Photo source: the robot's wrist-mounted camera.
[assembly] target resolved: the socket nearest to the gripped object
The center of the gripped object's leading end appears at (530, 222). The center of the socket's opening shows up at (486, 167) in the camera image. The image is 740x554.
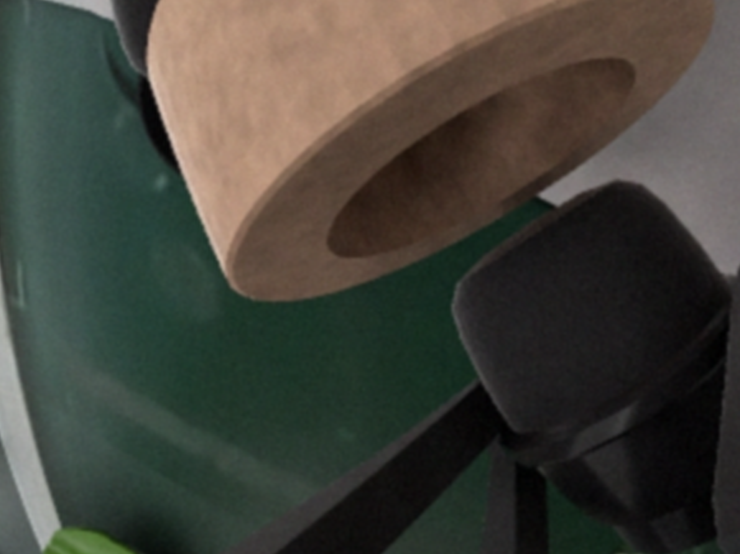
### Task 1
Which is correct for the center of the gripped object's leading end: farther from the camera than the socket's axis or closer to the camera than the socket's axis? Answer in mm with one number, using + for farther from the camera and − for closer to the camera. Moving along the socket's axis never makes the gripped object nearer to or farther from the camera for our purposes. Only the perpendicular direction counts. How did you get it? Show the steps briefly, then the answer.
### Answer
Leading end at (530, 222), socket at (486, 167)
Gap along the axis ≈ 6.7 mm
Pushed straight in, it lands at (510, 189)
Its miss has a component of 31.2 px farther from the camera
Scale that way ≈ 1.46 px/mm
Offset = 31.2 / 1.46 = 21.4 mm
=> +21.4
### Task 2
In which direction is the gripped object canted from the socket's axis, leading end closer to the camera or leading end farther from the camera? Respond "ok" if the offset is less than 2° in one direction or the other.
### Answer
Closer
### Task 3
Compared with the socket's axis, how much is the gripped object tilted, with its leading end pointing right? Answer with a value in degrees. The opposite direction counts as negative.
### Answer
-2
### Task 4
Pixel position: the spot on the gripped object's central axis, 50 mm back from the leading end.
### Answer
(684, 450)
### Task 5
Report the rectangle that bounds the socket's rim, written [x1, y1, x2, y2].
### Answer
[327, 58, 635, 257]
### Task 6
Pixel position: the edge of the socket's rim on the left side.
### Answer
(339, 257)
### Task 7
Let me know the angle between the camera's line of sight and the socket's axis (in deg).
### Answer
75°
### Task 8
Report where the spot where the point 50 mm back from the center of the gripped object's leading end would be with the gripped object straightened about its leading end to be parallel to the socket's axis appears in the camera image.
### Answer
(684, 466)
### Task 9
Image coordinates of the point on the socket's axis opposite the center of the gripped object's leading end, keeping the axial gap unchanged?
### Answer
(510, 206)
